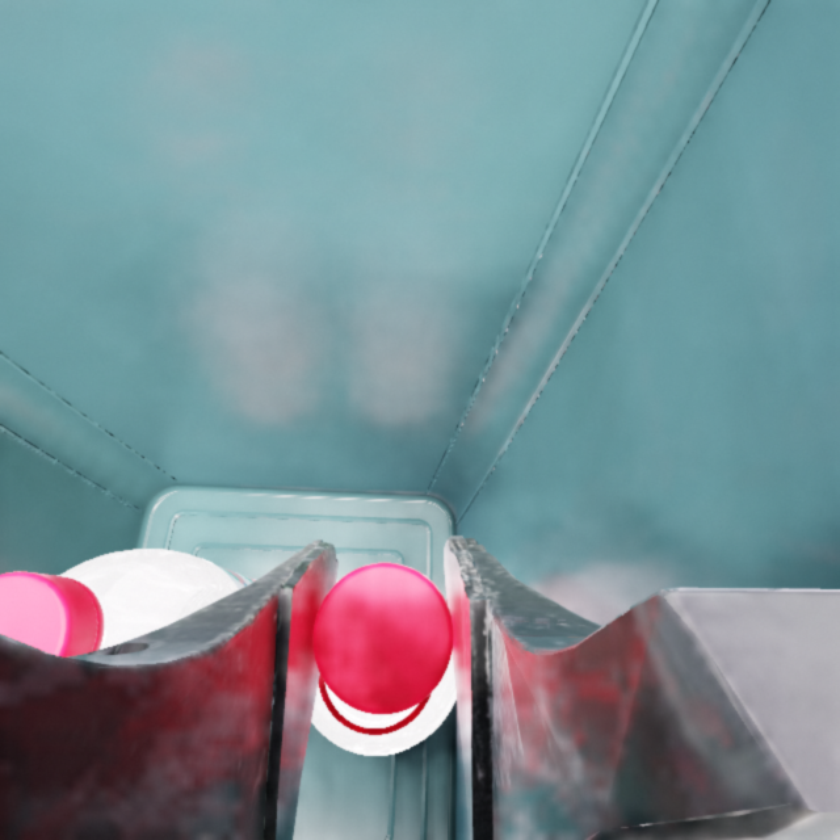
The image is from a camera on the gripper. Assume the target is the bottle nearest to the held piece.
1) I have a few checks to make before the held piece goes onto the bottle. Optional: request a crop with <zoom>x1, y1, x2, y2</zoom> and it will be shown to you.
<zoom>230, 470, 560, 800</zoom>
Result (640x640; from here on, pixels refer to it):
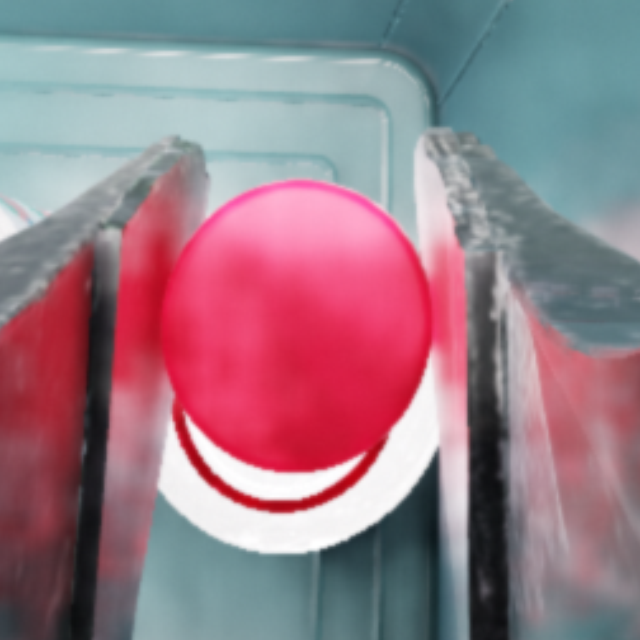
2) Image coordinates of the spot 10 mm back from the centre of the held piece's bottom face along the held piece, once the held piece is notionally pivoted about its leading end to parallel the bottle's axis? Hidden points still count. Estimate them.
(306, 312)
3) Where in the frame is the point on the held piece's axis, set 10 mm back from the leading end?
(298, 319)
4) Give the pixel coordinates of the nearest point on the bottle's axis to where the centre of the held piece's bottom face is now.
(283, 389)
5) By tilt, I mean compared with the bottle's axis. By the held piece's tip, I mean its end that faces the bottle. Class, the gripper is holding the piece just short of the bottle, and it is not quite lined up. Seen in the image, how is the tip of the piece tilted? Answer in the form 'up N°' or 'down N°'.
up 4.0°
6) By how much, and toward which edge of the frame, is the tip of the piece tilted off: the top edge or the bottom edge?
4.0° toward the top edge
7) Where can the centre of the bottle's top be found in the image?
(284, 387)
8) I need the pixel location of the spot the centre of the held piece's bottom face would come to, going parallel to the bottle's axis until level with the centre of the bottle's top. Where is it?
(305, 312)
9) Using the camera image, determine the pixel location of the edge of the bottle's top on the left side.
(183, 388)
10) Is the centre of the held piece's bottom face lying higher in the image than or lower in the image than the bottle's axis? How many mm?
9 mm higher
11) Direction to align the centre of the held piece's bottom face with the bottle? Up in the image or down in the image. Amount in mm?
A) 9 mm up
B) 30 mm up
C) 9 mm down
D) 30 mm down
C
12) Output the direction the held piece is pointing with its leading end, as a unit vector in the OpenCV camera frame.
[0.03, 0.31, 0.95]
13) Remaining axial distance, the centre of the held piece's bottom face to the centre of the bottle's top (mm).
Can't tell exactly when looking along the axis: about 0 to 6 mm. A side view would settle it.
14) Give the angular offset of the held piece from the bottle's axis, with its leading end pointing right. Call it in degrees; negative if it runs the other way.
5.1
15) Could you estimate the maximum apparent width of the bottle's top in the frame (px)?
222
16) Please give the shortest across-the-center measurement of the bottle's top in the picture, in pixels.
198
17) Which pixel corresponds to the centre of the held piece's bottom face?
(305, 312)
